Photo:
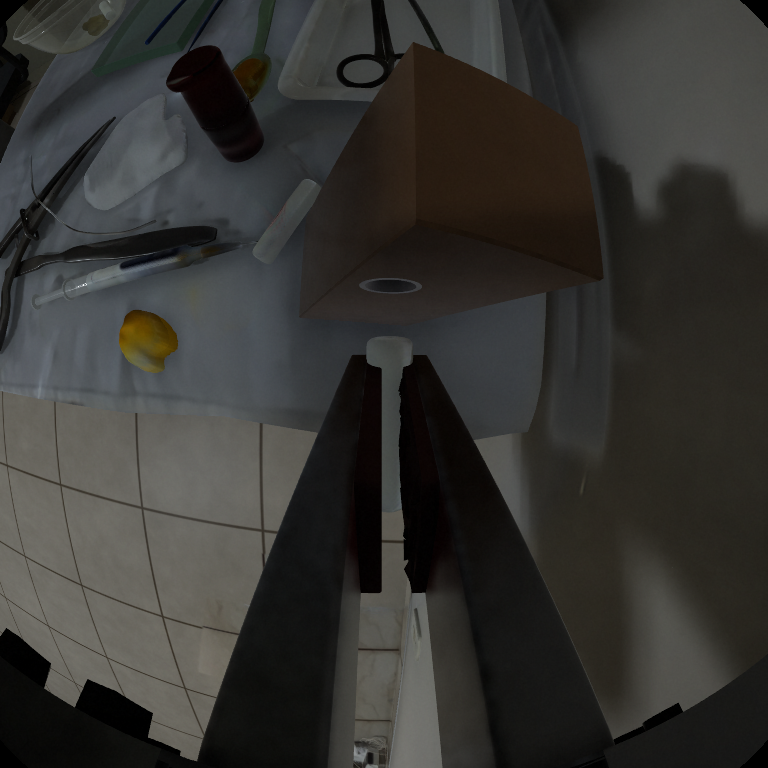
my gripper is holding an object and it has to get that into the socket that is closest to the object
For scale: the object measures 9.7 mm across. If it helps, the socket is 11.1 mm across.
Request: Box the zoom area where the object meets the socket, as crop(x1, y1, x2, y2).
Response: crop(300, 200, 570, 470)
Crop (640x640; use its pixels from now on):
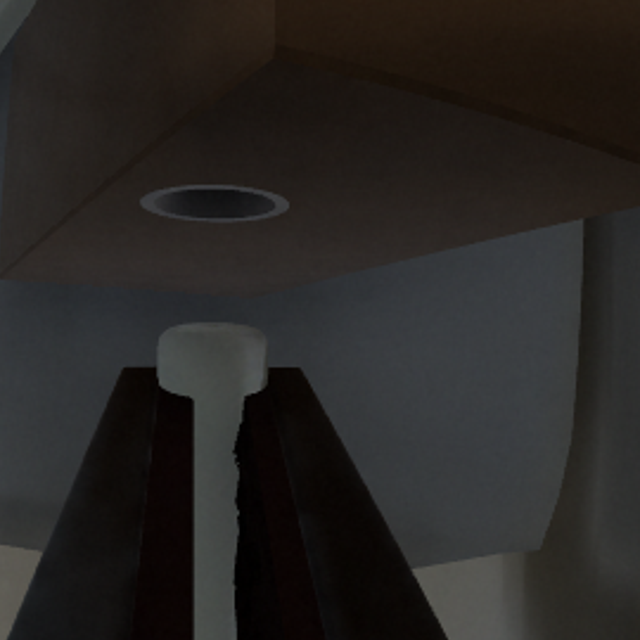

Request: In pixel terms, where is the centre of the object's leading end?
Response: [213, 326]

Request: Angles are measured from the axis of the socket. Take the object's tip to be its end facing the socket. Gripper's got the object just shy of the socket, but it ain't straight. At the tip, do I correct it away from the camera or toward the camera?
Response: Away

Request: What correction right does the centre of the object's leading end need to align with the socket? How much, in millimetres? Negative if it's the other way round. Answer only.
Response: -0.1

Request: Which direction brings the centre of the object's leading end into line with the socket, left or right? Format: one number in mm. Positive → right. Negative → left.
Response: -0.1

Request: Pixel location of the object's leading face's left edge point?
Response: [158, 326]

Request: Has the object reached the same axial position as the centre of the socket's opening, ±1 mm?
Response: No

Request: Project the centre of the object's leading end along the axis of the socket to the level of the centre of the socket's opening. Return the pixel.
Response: [216, 199]

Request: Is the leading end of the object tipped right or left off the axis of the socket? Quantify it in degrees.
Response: 1° left

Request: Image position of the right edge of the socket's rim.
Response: [276, 206]

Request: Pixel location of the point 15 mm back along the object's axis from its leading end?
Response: [211, 490]

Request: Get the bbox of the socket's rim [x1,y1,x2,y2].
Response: [153, 188, 275, 218]

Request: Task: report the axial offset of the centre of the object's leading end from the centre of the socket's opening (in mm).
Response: 11.5

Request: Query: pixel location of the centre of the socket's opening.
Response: [214, 204]
